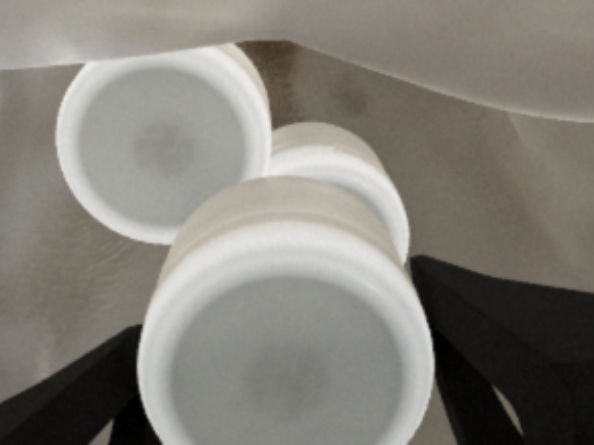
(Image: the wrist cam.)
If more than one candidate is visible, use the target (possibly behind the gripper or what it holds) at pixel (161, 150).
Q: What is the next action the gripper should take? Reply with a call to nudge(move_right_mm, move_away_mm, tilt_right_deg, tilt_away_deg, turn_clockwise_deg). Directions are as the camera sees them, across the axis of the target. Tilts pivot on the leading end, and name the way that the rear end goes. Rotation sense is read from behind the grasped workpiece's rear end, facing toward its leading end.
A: nudge(-31.8, -21.4, 2, 4, 0)

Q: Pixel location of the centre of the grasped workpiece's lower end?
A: (282, 291)

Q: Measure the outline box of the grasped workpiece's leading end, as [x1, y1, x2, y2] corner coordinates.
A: [163, 176, 401, 395]

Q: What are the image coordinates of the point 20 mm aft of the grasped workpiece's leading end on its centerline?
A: (284, 331)

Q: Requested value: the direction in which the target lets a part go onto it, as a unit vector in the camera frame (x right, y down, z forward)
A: [-0.04, -0.36, 0.93]

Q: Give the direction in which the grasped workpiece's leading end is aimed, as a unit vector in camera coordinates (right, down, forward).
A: [-0.03, -0.29, 0.96]

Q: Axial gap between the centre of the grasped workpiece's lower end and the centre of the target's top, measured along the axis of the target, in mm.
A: 24.5 mm

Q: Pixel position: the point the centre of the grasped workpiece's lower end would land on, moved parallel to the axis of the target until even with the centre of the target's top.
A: (279, 246)

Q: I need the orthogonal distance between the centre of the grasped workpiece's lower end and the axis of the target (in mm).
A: 38.3
